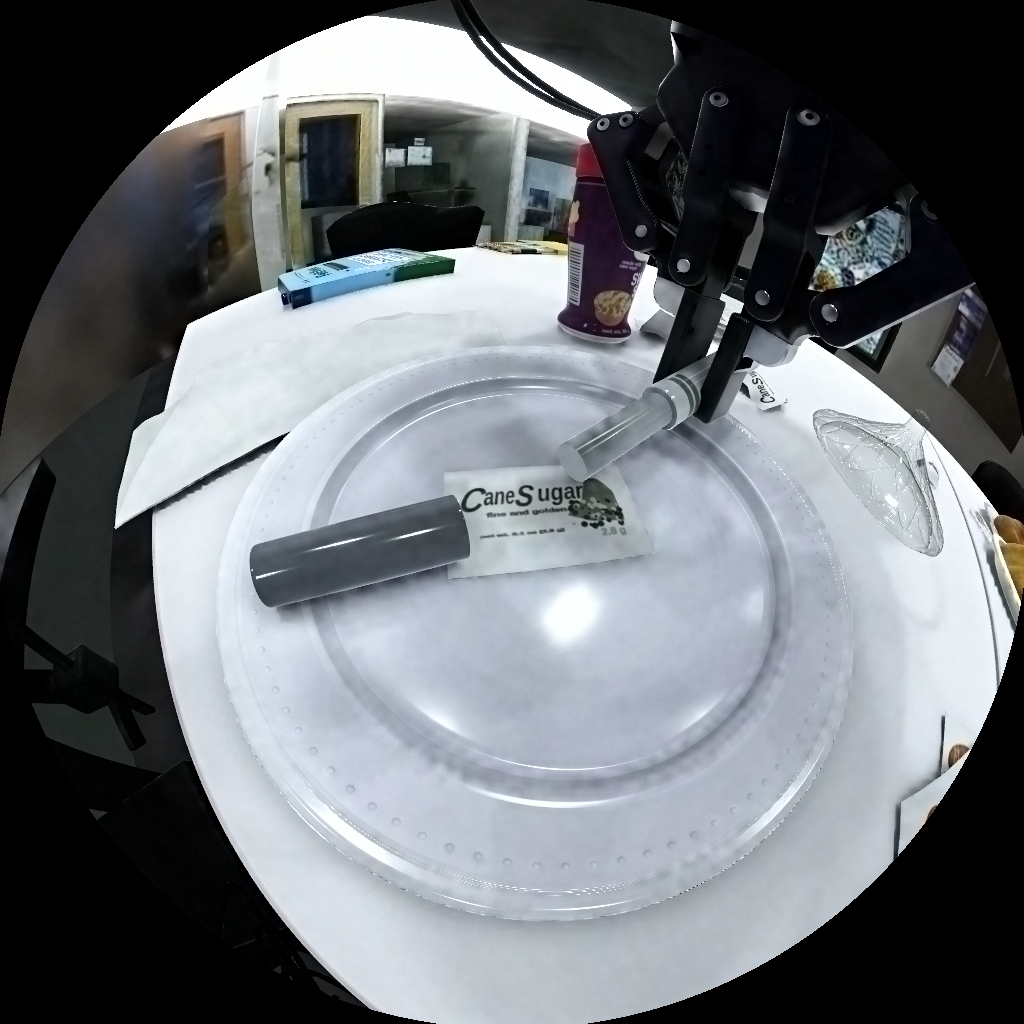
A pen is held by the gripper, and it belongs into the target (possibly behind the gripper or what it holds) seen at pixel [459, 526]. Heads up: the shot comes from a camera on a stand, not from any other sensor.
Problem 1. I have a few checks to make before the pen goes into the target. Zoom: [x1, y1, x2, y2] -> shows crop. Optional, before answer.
[310, 330, 690, 710]
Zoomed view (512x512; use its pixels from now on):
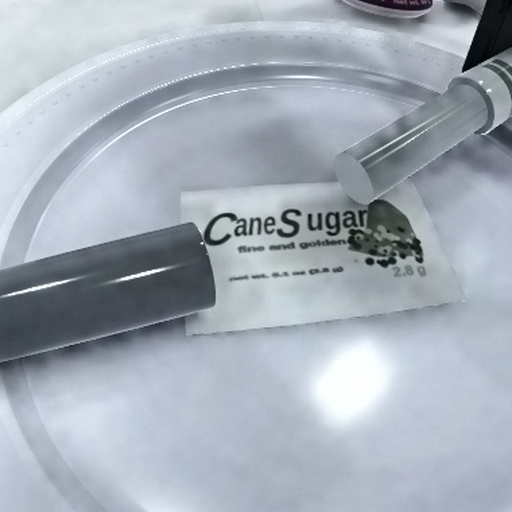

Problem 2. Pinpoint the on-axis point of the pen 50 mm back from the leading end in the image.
(502, 86)

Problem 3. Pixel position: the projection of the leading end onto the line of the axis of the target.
(361, 224)

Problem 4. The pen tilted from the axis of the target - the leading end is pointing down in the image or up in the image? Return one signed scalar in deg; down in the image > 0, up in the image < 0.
18

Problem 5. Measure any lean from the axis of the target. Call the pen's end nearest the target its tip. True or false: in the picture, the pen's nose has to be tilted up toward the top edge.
True

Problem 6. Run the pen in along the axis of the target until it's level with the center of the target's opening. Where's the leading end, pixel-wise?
(190, 213)

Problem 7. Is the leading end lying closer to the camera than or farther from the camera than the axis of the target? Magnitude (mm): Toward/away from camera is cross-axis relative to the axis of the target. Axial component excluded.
Closer, 0.7 mm

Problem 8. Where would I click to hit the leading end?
(352, 179)

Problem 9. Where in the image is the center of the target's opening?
(201, 265)

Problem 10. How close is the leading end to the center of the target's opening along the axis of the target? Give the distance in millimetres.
30.9 mm

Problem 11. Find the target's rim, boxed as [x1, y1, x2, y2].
[189, 223, 215, 306]

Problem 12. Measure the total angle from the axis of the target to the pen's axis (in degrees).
18°
